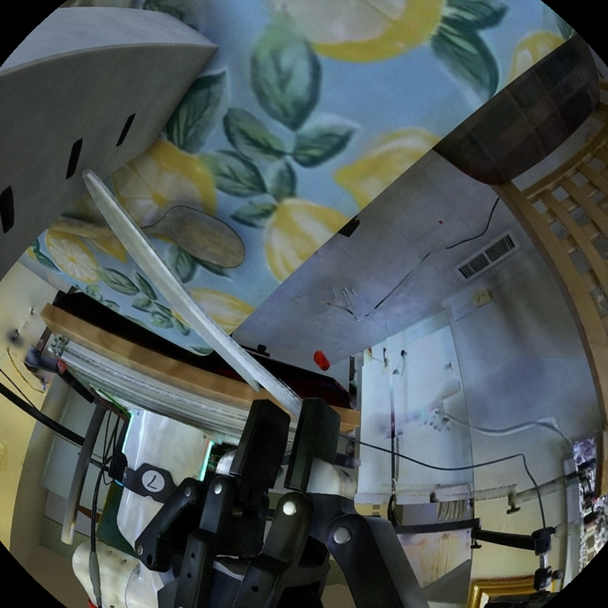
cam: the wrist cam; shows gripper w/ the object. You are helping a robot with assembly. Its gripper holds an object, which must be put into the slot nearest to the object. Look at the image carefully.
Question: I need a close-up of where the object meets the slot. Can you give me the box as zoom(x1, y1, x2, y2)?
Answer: zoom(40, 90, 210, 260)
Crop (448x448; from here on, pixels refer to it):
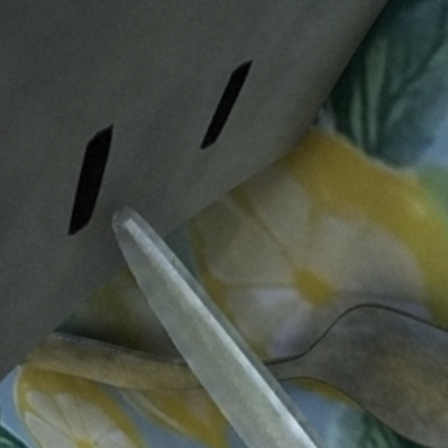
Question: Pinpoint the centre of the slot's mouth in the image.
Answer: [90, 182]
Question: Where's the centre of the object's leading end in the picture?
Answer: [115, 212]
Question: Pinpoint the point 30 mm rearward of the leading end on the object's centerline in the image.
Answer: [237, 379]
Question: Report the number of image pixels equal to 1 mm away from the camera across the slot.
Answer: 3.4
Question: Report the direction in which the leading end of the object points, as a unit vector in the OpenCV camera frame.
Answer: [-0.55, -0.72, -0.43]
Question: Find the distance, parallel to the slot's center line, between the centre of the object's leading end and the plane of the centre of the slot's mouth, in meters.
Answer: 0.0026 m
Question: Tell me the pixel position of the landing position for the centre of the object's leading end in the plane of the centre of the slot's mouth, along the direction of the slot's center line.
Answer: [103, 202]
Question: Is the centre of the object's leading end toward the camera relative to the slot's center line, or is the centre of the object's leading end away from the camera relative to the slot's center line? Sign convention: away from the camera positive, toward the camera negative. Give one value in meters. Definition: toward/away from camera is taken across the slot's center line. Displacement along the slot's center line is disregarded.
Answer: 0.0070
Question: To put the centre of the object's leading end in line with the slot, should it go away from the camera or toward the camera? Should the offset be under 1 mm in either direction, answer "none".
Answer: toward
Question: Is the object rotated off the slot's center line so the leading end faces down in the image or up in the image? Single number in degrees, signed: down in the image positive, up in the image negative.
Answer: -14
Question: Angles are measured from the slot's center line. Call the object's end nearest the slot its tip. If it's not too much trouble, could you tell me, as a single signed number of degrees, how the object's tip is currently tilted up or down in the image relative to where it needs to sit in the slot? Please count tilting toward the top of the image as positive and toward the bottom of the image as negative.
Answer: +14°
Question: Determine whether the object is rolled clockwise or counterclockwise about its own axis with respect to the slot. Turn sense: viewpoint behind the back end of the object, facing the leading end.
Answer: counterclockwise
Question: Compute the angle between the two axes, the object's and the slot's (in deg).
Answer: 14°
